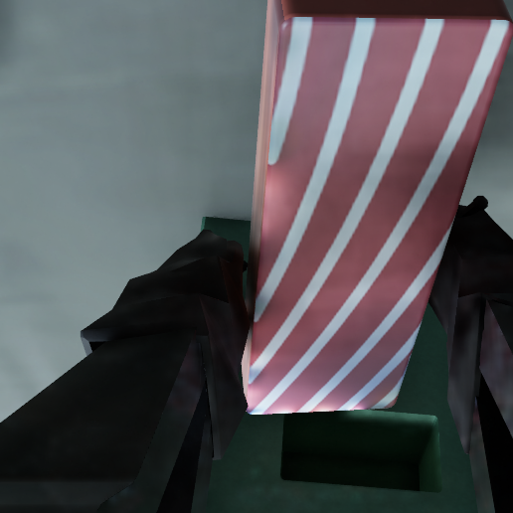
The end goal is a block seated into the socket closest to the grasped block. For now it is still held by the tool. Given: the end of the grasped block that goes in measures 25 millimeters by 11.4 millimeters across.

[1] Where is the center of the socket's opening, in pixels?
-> (361, 446)
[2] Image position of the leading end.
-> (316, 383)
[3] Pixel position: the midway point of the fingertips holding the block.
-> (336, 253)
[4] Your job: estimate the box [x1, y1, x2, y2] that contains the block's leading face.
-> [240, 352, 395, 416]
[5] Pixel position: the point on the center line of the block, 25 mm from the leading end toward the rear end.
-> (334, 290)
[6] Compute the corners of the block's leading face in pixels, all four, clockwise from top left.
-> (240, 358), (383, 352), (395, 409), (245, 416)
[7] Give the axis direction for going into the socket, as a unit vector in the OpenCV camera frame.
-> [-0.10, 0.63, 0.77]
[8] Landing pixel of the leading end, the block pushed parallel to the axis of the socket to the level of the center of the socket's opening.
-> (303, 446)
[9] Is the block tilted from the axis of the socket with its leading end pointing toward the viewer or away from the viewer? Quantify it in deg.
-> toward, 1 degree
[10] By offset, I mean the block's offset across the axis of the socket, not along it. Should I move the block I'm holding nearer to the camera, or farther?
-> I should move it farther.
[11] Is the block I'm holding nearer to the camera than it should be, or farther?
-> It's nearer than it should be.
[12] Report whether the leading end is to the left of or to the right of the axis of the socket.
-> left
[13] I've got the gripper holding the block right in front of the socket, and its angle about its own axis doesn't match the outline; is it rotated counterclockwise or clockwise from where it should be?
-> It's rotated 9° counterclockwise from where it should be.
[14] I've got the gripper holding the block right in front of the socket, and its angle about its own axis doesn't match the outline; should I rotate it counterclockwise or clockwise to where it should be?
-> Rotate it 9° clockwise.
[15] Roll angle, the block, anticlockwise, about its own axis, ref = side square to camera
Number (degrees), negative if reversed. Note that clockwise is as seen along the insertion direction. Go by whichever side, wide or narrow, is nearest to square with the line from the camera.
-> 16
